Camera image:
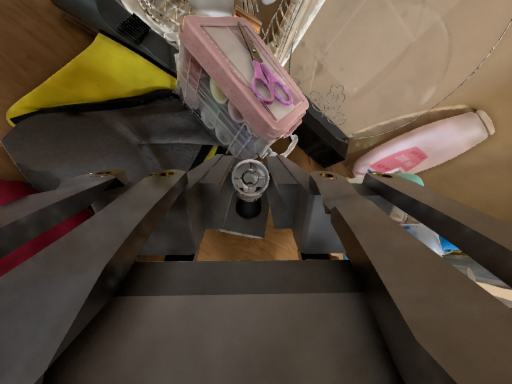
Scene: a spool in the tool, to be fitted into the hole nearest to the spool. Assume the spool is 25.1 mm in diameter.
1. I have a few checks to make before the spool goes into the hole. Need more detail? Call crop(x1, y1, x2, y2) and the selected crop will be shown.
crop(200, 140, 300, 240)
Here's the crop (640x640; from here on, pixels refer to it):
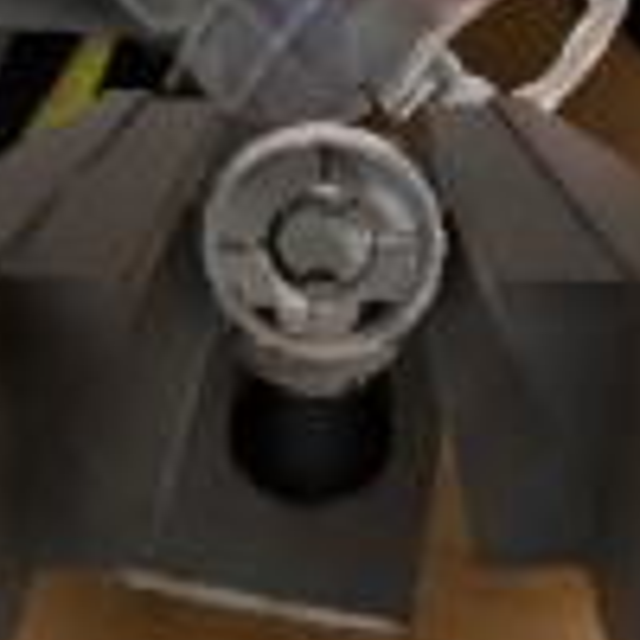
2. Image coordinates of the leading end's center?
(318,301)
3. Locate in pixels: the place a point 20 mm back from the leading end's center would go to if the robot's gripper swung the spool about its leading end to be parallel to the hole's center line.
(319,240)
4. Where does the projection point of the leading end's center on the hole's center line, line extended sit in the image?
(310,387)
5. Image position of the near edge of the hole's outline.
(309,504)
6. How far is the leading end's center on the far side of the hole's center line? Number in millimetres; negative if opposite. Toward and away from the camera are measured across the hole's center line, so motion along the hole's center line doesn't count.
11.8
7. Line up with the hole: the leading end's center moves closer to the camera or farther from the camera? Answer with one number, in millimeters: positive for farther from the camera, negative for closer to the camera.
-11.8
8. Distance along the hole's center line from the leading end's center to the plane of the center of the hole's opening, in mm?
Can't tell exactly from nearly end-on: roughly 9 to 24 mm. A side view would settle it.
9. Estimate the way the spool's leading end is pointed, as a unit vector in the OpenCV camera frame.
[-0.05, 0.15, 0.99]
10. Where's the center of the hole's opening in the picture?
(310,414)
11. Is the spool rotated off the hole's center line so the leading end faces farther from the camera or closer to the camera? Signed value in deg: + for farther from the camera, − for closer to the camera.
10
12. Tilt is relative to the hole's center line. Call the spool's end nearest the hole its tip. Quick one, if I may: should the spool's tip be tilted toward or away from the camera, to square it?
Toward
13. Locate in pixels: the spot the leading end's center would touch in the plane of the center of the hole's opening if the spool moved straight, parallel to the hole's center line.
(317,336)
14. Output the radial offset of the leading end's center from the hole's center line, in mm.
11.9
